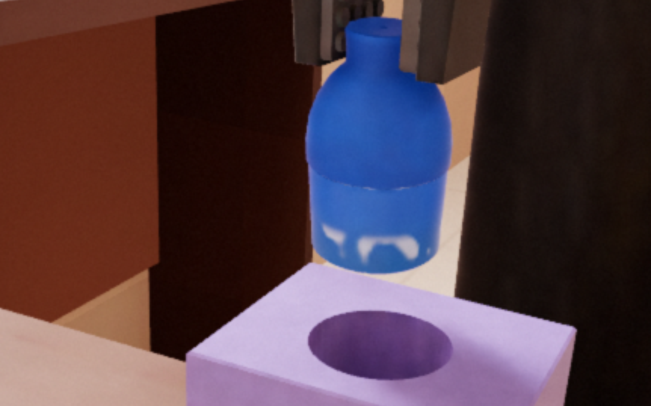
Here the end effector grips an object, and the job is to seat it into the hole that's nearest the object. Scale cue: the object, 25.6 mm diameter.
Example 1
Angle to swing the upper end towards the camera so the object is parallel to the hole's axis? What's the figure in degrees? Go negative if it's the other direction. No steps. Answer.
-5.4
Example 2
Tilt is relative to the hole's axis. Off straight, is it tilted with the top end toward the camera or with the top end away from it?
Top toward
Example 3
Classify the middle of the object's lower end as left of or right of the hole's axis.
Left
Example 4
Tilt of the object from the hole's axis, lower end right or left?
Right
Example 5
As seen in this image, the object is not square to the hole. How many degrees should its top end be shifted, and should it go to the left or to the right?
2.1 degrees, to the right
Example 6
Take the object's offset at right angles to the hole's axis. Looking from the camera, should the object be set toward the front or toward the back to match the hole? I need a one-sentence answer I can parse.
It should be set toward the front.
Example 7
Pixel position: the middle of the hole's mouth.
(380, 342)
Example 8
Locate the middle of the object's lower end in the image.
(375, 245)
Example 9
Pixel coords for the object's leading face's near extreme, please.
(373, 276)
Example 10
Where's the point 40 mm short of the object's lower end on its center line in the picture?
(383, 32)
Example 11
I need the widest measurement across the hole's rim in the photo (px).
145 px
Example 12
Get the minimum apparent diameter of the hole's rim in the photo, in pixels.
69 px
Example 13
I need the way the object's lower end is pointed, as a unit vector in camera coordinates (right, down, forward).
[-0.06, 0.88, 0.48]
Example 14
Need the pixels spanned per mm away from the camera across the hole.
2.5
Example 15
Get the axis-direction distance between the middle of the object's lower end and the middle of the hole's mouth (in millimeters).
17.6 mm
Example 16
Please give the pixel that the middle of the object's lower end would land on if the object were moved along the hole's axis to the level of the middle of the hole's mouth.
(369, 329)
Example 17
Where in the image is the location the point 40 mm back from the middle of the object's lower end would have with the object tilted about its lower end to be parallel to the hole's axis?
(392, 27)
